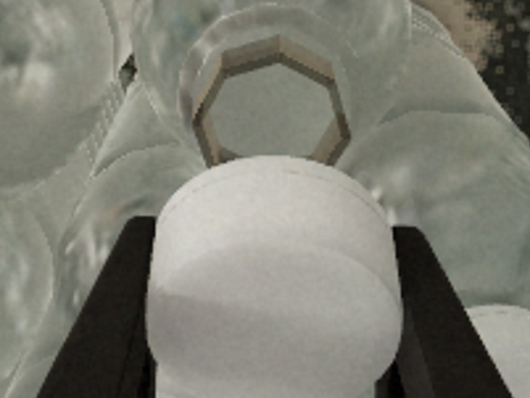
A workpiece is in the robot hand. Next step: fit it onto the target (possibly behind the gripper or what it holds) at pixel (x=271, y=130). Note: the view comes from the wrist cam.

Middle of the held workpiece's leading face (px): (271, 249)
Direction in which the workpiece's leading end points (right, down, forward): [0.06, -0.62, 0.78]
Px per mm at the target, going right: 6.9
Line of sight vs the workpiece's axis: 42 degrees
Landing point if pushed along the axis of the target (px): (270, 164)

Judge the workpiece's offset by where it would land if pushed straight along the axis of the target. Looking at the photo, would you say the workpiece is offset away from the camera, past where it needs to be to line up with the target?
Yes

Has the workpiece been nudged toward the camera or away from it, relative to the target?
Away from it

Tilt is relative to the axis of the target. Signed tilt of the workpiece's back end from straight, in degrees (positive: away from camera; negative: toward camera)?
+14°

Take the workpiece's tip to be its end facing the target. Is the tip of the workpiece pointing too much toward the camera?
Yes
